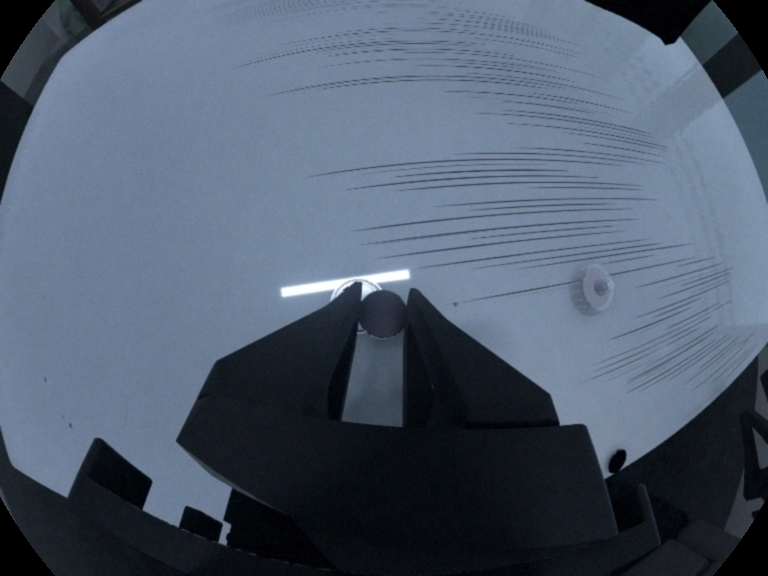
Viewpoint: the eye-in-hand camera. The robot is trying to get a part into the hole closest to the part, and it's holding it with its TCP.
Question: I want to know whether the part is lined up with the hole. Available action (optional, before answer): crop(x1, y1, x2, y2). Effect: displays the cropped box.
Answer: crop(310, 230, 470, 390)
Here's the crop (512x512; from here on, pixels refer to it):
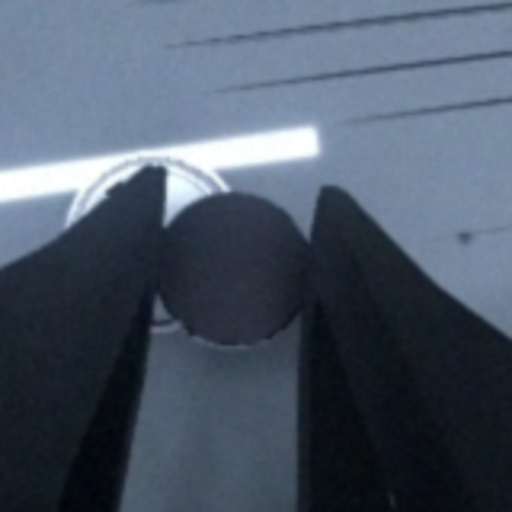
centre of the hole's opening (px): (152, 238)
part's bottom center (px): (232, 271)
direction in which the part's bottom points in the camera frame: [-0.06, 0.29, 0.96]
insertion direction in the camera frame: [-0.03, 0.12, 0.99]
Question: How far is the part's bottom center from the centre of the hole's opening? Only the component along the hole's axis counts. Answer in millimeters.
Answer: Unclear when looking along the axis: about 13 to 29 mm. A look from the side would help.
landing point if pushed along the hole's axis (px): (227, 277)
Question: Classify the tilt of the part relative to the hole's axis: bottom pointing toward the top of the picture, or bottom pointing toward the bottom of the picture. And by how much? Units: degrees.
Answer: Hard to tell from this view: somewhere between 4 degrees down and 41 degrees down. I'd look again from closer, or from another side.
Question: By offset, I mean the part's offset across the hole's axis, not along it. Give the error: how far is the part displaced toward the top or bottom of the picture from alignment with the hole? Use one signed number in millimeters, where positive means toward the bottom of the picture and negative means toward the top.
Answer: +6 mm
